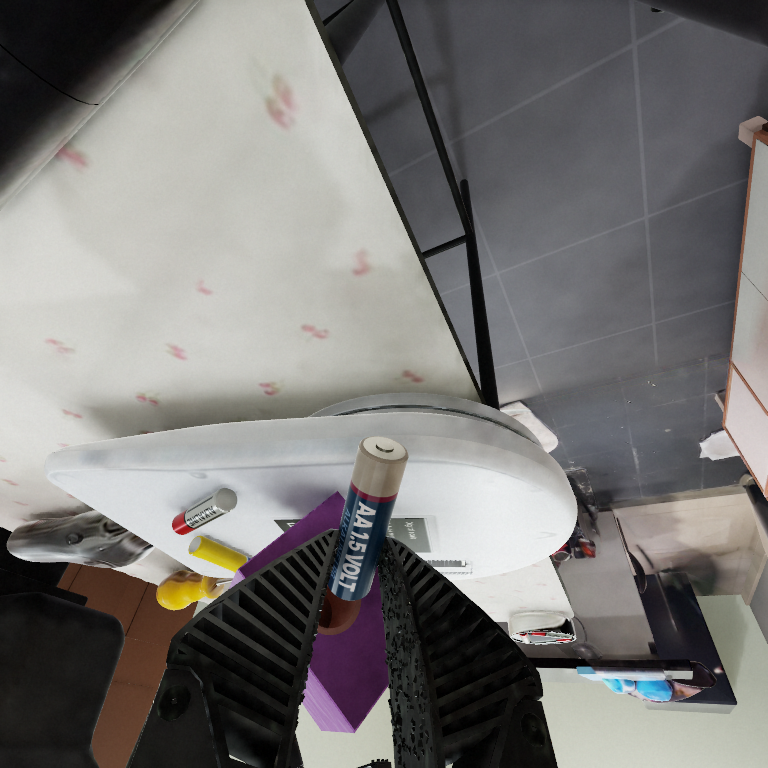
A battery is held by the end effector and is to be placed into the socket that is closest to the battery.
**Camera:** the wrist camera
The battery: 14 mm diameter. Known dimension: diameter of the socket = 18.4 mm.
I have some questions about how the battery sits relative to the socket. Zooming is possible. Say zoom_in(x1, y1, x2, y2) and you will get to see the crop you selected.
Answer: zoom_in(220, 420, 490, 690)
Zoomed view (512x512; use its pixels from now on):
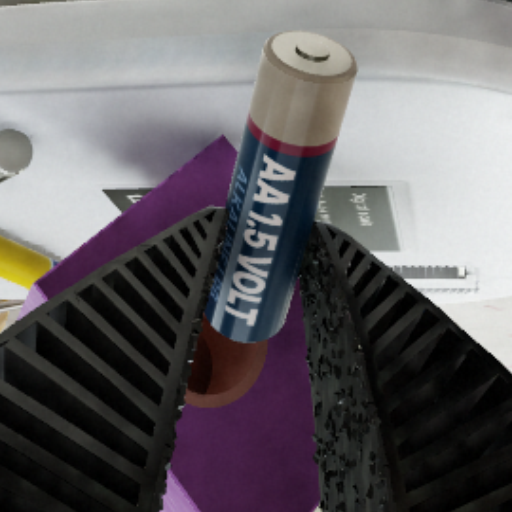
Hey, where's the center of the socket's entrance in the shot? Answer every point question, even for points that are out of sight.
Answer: (210, 337)
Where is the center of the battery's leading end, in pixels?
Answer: (243, 309)
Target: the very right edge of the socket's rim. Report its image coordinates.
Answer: (258, 341)
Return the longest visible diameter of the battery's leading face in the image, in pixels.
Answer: 85
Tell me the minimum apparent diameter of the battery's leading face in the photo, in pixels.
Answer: 68
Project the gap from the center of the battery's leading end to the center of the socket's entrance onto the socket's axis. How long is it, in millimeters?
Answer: 20.0 mm
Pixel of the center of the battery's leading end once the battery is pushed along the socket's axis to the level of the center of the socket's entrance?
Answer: (209, 335)
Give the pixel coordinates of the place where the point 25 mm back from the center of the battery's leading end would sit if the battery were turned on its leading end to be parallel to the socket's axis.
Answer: (299, 266)
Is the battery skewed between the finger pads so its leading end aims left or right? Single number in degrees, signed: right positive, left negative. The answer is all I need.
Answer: -1
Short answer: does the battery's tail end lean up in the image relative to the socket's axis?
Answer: yes
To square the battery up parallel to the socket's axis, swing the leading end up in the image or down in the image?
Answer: up
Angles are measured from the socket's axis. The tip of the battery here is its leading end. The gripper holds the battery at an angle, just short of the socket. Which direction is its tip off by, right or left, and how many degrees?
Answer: Right, 6 degrees
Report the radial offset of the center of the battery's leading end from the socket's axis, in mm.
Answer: 0.3
